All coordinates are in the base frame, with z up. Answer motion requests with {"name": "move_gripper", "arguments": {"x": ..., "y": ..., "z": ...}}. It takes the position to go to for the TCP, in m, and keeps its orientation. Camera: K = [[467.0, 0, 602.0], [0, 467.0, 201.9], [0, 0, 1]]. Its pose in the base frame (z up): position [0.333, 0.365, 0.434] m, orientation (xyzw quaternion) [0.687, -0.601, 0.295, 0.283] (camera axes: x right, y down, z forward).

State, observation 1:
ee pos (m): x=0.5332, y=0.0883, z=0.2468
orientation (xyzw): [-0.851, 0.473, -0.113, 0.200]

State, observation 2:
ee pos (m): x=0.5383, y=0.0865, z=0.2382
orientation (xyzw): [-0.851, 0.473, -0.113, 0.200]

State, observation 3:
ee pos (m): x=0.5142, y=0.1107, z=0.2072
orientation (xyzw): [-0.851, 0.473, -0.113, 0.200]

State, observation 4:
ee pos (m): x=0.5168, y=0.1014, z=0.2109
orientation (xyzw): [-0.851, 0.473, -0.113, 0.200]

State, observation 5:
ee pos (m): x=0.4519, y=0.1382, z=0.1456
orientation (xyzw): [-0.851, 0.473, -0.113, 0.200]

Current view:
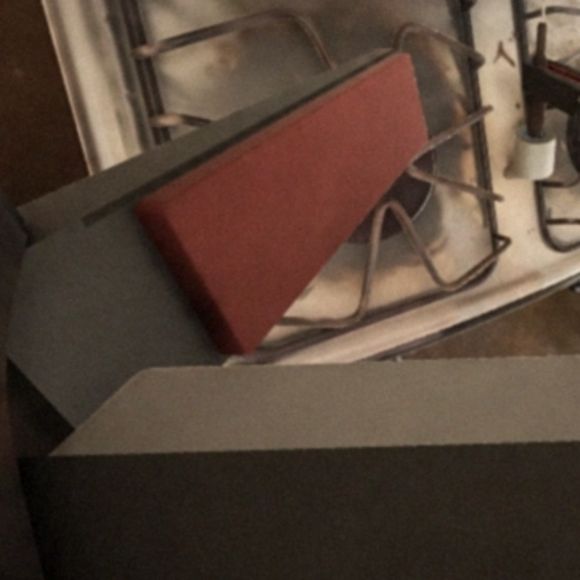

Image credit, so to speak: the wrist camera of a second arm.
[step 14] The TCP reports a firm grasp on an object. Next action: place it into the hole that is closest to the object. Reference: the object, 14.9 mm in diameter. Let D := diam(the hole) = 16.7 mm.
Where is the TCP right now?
x=0.4519, y=0.1382, z=0.1456
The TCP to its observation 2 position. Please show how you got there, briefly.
Now at x=0.4519, y=0.1382, z=0.1456
Move by x=0.0864, y=-0.0517, z=0.0926
x: 0.4519 + 0.0864 = 0.5383
y: 0.1382 - 0.0517 = 0.0865
z: 0.1456 + 0.0926 = 0.2382
So: {"name": "move_gripper", "arguments": {"x": 0.5383, "y": 0.0865, "z": 0.2382}}
